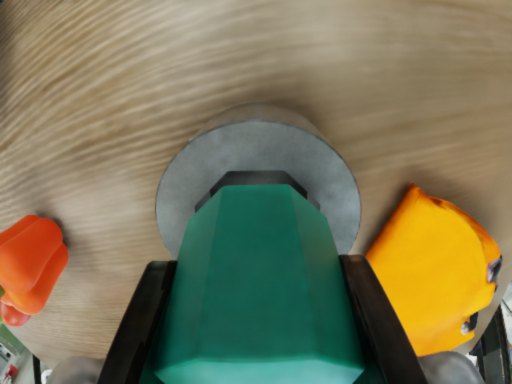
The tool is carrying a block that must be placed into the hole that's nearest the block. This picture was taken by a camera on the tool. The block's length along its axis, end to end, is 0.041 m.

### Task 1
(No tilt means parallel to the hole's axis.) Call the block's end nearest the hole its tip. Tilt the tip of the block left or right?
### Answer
Right
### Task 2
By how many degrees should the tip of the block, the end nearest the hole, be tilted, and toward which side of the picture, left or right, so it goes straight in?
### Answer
2° to the right
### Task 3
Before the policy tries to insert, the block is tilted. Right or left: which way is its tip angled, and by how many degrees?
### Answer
Left, 2 degrees
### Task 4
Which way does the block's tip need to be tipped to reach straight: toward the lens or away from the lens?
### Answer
Away from the lens, by 8°.
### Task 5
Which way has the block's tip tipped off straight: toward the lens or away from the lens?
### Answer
Toward the lens, by 8°.
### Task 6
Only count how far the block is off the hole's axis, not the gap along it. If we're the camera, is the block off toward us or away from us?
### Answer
toward us
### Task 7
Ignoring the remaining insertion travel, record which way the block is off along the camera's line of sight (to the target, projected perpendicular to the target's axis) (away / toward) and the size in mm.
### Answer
Toward, 1.6 mm
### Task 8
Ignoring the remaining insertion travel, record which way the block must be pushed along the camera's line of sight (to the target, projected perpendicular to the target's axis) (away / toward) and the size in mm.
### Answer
Away, 1.6 mm
